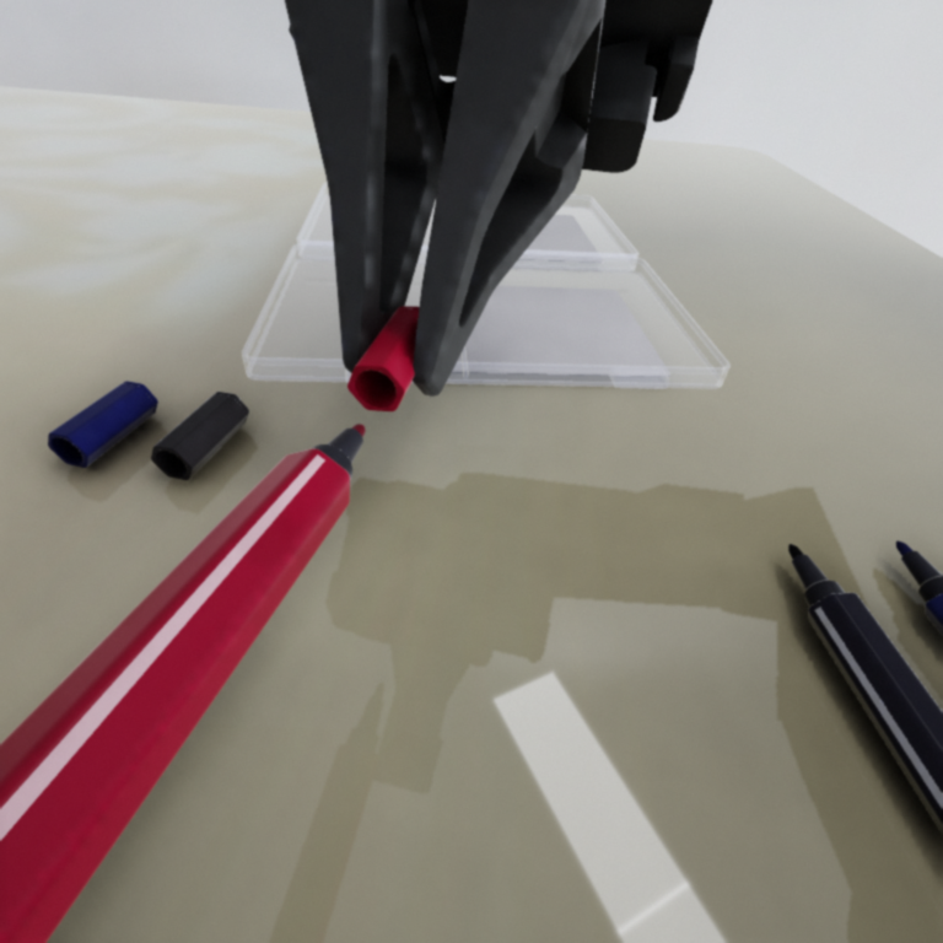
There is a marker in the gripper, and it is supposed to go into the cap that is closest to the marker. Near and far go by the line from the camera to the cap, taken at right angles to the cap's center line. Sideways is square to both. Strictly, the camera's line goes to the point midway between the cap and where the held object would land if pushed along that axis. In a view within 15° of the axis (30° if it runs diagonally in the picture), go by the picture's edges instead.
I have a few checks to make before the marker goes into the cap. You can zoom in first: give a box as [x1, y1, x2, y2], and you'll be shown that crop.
[210, 280, 520, 590]
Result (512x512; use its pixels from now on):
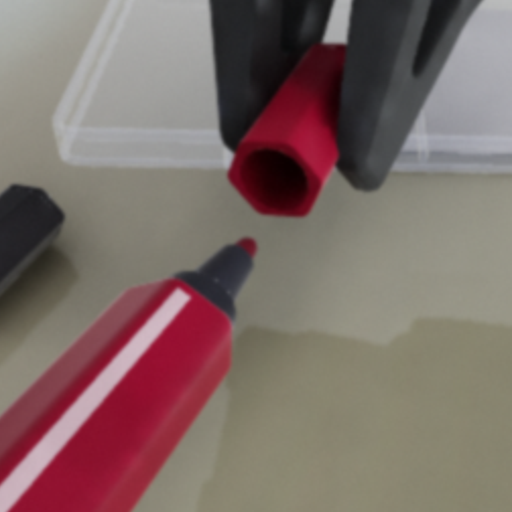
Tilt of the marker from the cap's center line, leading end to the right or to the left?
right
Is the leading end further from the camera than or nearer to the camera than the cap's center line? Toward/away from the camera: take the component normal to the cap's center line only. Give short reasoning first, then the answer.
Leading end at (252, 240), cap at (273, 180)
Gap along the axis ≈ 13.7 mm
Pushed straight in, it lands at (296, 169)
Its miss has a component of 22.1 px nearer to the camera
Scale that way ≈ 6.79 px/mm
Offset = 22.1 / 6.79 = 3.3 mm
Answer: nearer
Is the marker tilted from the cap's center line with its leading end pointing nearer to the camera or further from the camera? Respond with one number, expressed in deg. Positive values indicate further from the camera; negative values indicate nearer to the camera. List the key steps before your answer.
Leading end at (252, 240)
30 mm back along its center line: (106, 417)
If it were straight, that would be at (113, 465)
The difference has a component of 33.1 px nearer to the camera
At about 7.16 px/mm, that's 33.1 / 7.16 = 4.6 mm
Its rear end leans asin(4.6 / 30) = 9° that way, so its leading end points further from the camera
Answer: 9
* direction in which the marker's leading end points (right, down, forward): [0.20, -0.51, 0.84]
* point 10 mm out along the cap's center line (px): (241, 231)
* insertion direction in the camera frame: [0.22, -0.65, 0.73]
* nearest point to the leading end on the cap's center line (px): (228, 251)
